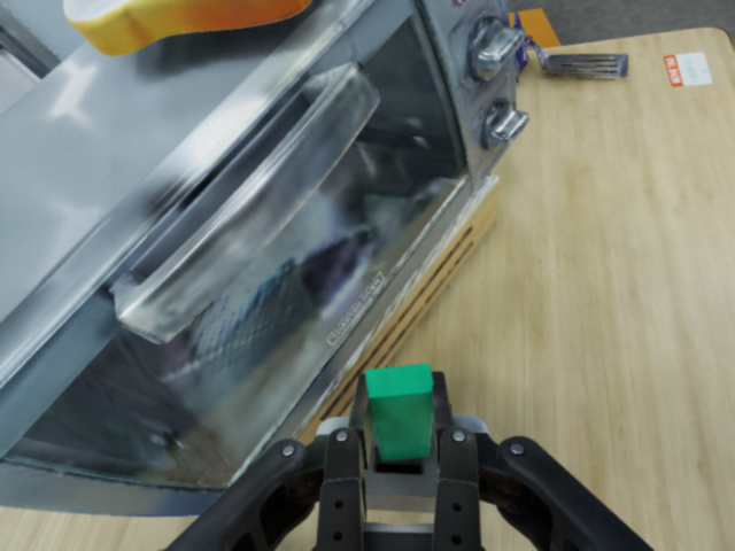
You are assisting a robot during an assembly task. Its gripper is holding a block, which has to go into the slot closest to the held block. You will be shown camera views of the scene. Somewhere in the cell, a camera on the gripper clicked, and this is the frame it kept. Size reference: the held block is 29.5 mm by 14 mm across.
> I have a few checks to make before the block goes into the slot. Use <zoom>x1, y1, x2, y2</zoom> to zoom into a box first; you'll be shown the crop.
<zoom>340, 360, 470, 490</zoom>
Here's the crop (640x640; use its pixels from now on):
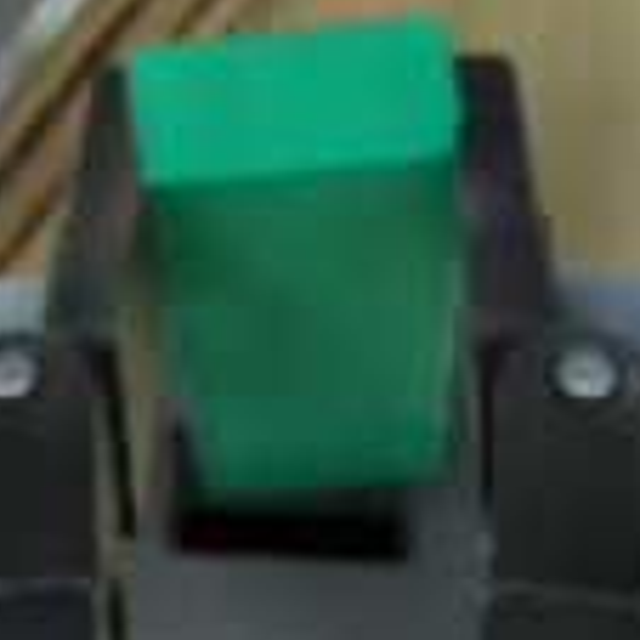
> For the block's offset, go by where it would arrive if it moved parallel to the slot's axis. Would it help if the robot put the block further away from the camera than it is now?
No
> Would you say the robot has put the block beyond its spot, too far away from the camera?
Yes
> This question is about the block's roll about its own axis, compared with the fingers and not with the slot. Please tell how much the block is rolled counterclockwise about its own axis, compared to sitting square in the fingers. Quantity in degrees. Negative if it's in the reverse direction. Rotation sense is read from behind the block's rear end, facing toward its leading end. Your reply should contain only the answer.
6
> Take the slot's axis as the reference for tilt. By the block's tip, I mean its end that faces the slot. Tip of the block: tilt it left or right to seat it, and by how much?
Left by 2°
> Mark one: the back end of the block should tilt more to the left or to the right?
right
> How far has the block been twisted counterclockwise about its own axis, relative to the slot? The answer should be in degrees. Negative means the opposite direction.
7
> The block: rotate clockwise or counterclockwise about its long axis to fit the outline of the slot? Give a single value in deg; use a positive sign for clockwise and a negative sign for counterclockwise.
7
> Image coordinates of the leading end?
(315, 429)
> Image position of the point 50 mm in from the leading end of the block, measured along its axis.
(304, 272)
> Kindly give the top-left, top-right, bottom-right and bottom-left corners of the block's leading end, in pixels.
(193, 383), (423, 360), (442, 476), (203, 501)
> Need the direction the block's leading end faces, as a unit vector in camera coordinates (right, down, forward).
[0.09, 0.67, 0.74]
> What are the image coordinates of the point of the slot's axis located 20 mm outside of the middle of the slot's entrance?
(287, 439)
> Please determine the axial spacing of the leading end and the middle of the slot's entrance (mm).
2 mm
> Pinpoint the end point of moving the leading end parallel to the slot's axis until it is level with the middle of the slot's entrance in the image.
(315, 433)
